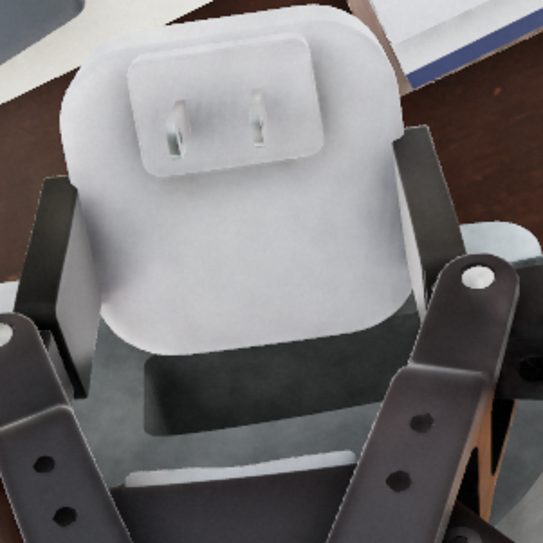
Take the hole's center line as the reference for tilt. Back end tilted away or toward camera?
away
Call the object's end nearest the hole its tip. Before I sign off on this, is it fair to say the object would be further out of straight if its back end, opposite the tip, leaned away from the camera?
Yes
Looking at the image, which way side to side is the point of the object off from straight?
Left
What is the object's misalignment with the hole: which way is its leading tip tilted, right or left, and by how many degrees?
Left, 3 degrees
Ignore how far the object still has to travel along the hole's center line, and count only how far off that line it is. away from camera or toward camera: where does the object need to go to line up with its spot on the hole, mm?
toward camera, 3 mm
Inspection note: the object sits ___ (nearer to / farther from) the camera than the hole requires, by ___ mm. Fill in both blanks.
Farther from, 3 mm
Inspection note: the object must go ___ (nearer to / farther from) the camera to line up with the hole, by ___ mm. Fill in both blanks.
Nearer to, 3 mm
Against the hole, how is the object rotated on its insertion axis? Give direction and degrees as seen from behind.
Clockwise 2°
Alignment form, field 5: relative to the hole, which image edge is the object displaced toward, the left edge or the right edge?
Left edge
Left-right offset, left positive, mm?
4 mm
